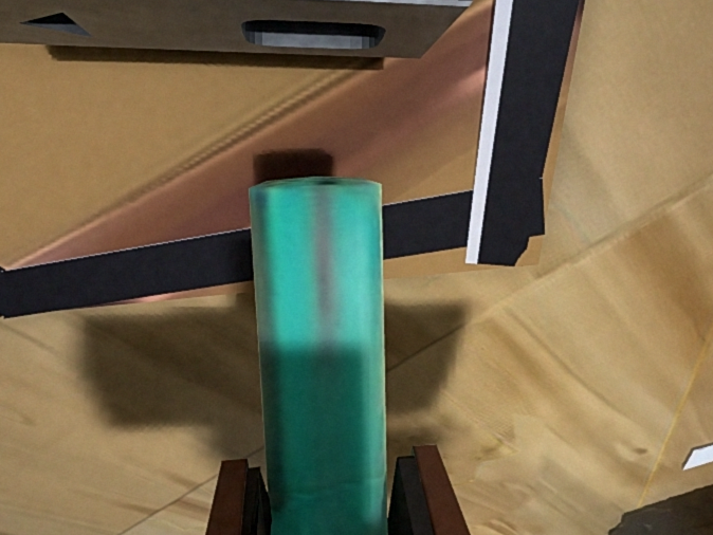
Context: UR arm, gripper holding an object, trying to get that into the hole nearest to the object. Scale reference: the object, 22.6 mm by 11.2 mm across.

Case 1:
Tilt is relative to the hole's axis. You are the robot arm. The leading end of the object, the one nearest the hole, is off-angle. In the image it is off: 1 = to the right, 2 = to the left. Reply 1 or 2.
2

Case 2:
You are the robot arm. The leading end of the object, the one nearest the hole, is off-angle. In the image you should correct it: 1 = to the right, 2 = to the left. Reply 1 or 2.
1
